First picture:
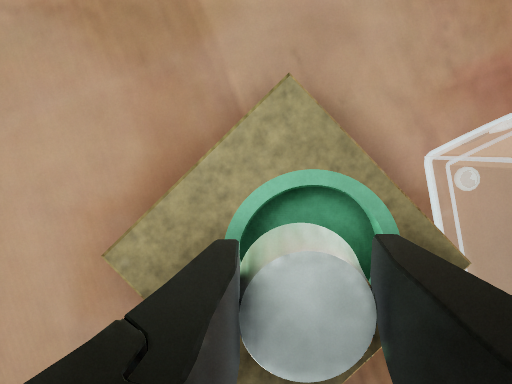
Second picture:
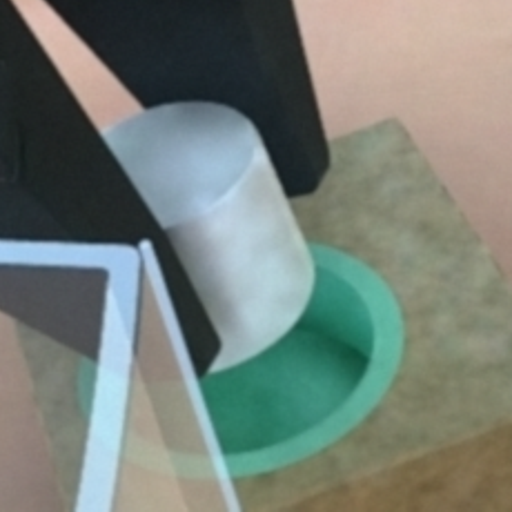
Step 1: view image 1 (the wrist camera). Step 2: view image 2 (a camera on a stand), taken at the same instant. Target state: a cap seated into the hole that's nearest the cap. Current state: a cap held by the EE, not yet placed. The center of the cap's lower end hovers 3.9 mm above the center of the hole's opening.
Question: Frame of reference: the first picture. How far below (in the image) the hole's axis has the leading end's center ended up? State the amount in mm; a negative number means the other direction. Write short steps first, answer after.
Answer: Leading end at (299, 283), hole at (312, 259)
Gap along the axis ≈ 3.9 mm
Pushed straight in, it lands at (298, 278)
Its miss has a component of 19.2 px down in the image
Scale that way ≈ 5.17 px/mm
Offset = 19.2 / 5.17 = 3.7 mm
=> +3.7
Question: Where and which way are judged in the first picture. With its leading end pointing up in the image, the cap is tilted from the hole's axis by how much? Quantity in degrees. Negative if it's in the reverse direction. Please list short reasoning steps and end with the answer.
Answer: Leading end at (299, 283)
10 mm back along its center line: (303, 301)
If it were straight, that would be at (303, 295)
The difference has a component of 5.1 px down in the image
At about 5.84 px/mm, that's 5.1 / 5.84 = 0.9 mm
Its back end leans asin(0.9 / 10) = 5° that way, so its leading end points up in the image
=> +5
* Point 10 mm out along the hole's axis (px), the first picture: (317, 269)
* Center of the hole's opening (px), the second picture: (237, 350)
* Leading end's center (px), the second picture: (209, 299)
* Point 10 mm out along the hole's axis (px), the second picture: (214, 279)
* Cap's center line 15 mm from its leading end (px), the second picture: (163, 189)
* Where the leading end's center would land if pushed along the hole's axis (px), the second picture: (218, 326)
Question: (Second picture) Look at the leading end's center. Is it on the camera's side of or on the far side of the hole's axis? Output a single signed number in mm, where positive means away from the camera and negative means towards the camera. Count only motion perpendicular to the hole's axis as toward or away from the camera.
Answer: +4.5
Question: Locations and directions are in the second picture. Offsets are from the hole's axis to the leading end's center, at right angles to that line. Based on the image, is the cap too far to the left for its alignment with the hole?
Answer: Yes
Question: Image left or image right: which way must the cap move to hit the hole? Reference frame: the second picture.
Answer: Image right
